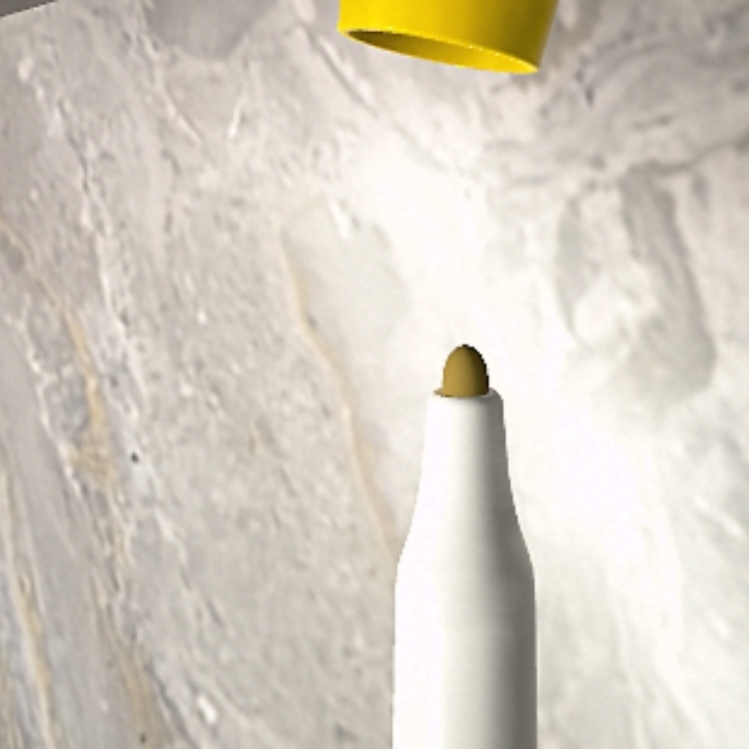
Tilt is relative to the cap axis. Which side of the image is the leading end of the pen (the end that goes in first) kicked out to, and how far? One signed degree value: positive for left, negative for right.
11°
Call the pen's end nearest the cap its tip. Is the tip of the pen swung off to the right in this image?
No.
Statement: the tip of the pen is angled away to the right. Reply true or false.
false
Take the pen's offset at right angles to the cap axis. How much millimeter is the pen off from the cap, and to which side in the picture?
4 mm to the right
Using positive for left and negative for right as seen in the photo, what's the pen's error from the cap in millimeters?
-4 mm
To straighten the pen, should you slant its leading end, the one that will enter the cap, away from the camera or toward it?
away
